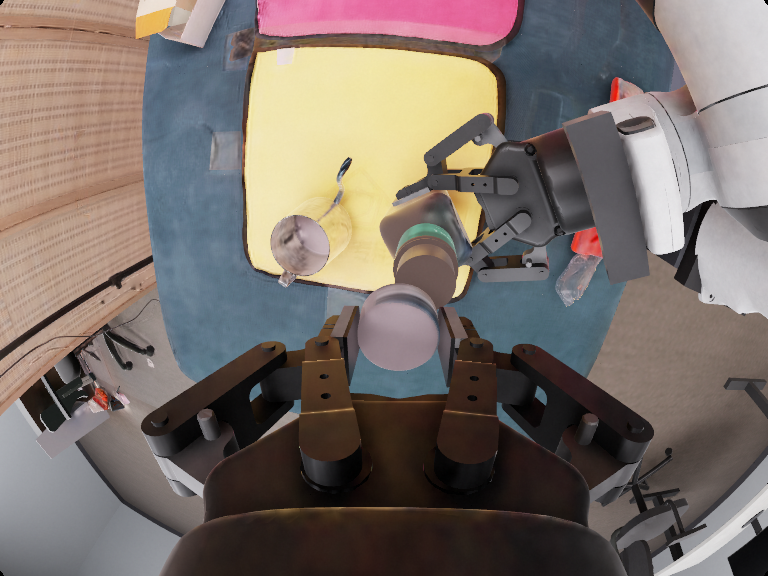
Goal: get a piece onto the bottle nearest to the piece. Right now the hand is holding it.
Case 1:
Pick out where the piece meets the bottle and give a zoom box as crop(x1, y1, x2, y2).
crop(320, 220, 490, 390)
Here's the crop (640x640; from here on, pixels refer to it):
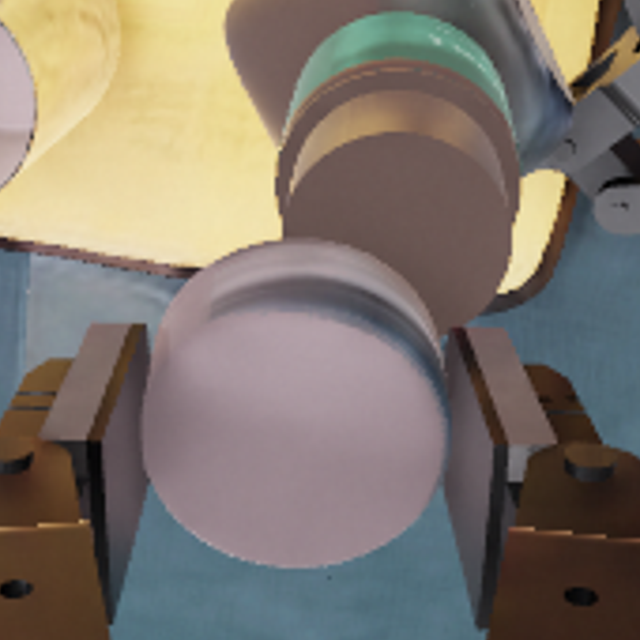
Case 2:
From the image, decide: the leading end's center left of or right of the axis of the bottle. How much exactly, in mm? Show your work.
Leading end at [297, 369], bottle at [397, 242]
Gap along the axis ≈ 7.8 mm
Pushed straight on, it lands at [302, 342]
Its miss has a component of 81.2 px left
Scale that way ≈ 7.23 px/mm
Offset = 81.2 / 7.23 = 11.2 mm
Final answer: Left, 11.2 mm
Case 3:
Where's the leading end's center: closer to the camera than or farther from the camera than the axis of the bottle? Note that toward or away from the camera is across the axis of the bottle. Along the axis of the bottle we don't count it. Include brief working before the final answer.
Leading end at [297, 369], bottle at [397, 242]
Gap along the axis ≈ 7.8 mm
Pushed straight on, it lands at [302, 342]
Its miss has a component of 110.6 px farther from the camera
Scale that way ≈ 6.47 px/mm
Offset = 110.6 / 6.47 = 17.1 mm
Final answer: Farther
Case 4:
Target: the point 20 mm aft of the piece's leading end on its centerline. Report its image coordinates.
[296, 448]
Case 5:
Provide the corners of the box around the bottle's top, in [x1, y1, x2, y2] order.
[281, 132, 512, 345]
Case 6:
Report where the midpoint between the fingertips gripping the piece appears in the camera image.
[297, 413]
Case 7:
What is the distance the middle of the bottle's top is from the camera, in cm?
16.8 cm
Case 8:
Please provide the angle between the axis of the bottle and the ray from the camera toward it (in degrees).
24°
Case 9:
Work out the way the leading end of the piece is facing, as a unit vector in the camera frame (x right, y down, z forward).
[0.05, -0.40, 0.91]
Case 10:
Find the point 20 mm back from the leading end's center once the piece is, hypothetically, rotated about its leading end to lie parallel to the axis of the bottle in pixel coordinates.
[281, 450]
